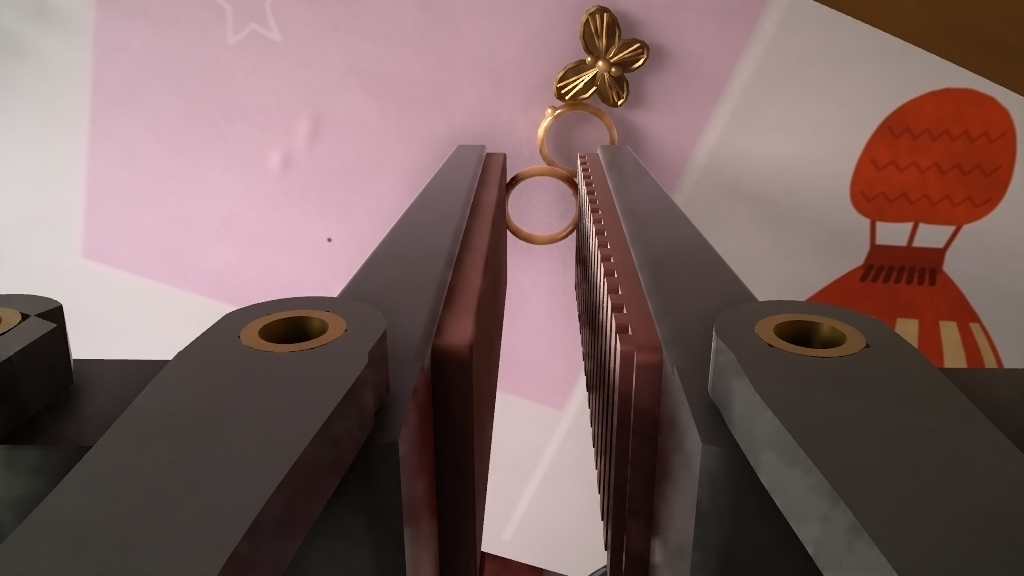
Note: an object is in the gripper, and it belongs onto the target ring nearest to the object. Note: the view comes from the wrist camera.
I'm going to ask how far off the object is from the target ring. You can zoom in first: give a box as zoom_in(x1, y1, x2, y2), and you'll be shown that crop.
zoom_in(450, 60, 660, 270)
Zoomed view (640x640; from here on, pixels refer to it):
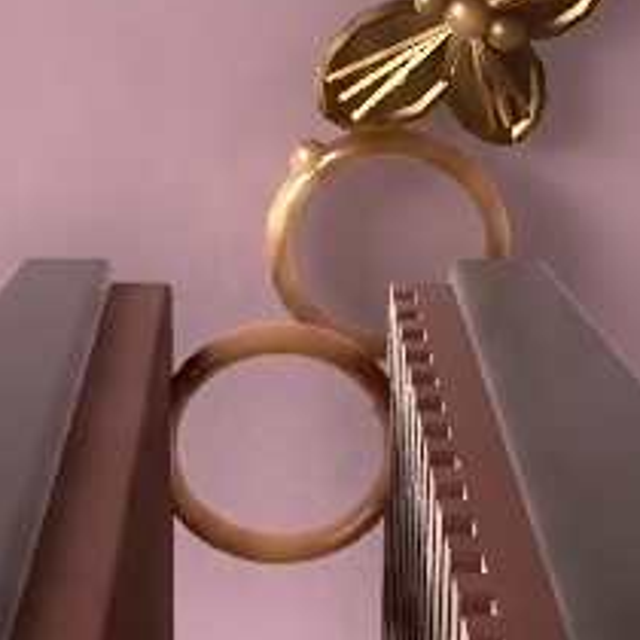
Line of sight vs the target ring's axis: 23°

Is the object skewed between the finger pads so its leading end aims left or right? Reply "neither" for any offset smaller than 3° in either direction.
neither
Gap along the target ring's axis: 11.0 mm
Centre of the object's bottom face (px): (286, 432)
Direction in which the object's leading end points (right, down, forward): [0.02, -0.52, 0.85]

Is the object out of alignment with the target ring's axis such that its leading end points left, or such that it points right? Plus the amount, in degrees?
Left, 3°

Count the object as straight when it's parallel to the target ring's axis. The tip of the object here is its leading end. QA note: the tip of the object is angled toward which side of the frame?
Left
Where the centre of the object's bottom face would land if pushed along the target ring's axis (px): (297, 338)
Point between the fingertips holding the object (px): (278, 500)
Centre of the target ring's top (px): (380, 250)

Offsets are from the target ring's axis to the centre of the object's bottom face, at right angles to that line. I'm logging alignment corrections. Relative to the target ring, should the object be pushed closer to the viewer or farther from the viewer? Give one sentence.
It should be pushed closer to the viewer.

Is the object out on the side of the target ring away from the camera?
Yes
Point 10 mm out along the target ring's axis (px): (376, 331)
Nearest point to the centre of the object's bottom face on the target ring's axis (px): (376, 340)

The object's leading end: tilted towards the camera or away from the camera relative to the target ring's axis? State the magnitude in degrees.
Away, 1°

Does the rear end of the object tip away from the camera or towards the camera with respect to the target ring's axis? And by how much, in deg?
Towards, 1°
